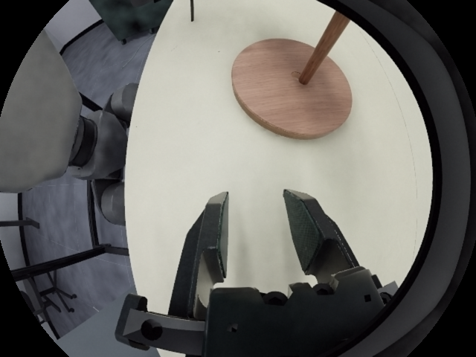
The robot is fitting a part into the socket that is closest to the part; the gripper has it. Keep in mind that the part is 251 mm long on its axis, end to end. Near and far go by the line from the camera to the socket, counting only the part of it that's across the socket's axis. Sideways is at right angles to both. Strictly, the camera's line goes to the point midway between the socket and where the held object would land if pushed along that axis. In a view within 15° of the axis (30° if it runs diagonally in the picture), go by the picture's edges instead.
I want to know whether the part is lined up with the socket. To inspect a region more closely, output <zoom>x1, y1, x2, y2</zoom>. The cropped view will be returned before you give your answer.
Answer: <zoom>250, 10, 350, 110</zoom>
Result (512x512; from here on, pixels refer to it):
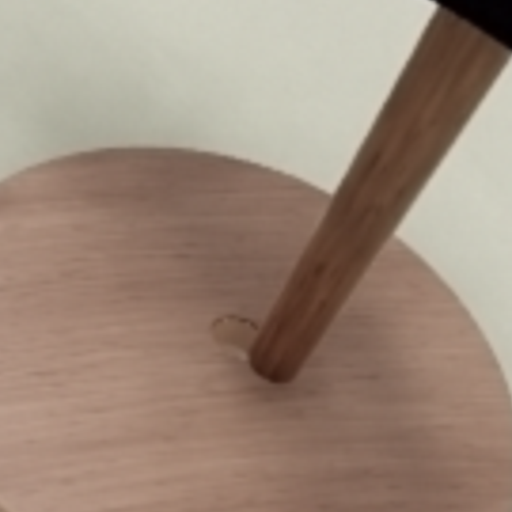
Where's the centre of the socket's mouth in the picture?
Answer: [240, 337]
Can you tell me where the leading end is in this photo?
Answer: [272, 362]
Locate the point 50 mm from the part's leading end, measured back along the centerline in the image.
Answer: [362, 214]
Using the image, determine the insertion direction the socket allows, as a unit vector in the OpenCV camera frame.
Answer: [0.03, 0.11, 0.99]
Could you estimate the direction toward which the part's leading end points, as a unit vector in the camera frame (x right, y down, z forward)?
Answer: [0.01, 0.03, 1.00]
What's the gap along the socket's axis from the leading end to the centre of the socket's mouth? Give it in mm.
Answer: 1 mm
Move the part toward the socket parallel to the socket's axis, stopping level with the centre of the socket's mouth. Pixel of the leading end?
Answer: [270, 366]
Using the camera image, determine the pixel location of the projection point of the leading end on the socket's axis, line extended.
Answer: [242, 333]
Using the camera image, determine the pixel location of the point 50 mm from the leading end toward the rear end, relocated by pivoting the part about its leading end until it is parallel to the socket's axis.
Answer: [352, 198]
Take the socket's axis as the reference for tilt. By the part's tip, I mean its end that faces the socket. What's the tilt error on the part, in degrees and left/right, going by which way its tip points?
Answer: 2.9° left
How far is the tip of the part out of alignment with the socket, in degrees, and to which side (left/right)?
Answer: 2.9 degrees, left
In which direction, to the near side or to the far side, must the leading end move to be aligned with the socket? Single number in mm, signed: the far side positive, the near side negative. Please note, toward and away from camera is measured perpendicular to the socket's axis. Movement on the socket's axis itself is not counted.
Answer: 4
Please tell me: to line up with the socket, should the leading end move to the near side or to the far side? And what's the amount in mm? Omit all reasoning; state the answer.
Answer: far side, 4 mm
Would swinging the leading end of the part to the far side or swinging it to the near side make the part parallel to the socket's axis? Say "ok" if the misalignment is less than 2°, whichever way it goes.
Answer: near side
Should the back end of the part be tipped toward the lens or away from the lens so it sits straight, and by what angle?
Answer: Away from the lens, 3.6°
